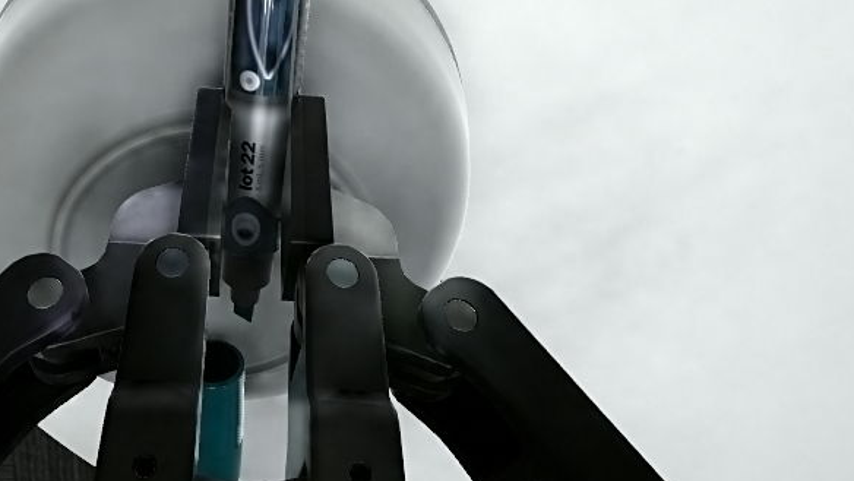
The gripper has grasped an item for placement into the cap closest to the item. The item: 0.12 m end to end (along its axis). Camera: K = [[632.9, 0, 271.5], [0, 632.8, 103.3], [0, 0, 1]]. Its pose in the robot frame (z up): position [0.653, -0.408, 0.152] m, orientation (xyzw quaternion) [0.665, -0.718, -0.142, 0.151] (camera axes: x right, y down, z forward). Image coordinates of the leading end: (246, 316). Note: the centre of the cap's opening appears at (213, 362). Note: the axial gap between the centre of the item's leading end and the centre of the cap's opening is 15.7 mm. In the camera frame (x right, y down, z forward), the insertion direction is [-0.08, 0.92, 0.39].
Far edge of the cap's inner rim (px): (215, 342)
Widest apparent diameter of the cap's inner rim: 53 px
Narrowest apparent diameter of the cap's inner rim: 40 px
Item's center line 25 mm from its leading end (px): (253, 234)
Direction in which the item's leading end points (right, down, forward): [-0.08, 0.91, 0.41]
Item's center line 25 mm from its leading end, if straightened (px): (253, 232)
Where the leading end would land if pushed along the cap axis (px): (242, 364)
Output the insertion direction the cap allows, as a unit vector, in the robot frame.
[-0.99, 0.16, 0.02]
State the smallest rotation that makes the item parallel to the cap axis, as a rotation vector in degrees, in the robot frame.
[0, 1, 0]
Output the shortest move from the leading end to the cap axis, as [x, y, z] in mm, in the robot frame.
[1.2, 7.4, -0.4]
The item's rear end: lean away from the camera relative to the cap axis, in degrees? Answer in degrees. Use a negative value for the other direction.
-1
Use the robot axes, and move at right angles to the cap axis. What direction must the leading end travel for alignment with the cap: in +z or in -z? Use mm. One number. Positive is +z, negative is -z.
-0.4
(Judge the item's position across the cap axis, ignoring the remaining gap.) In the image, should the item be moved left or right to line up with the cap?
Left
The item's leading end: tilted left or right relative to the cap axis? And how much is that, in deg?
0 degrees
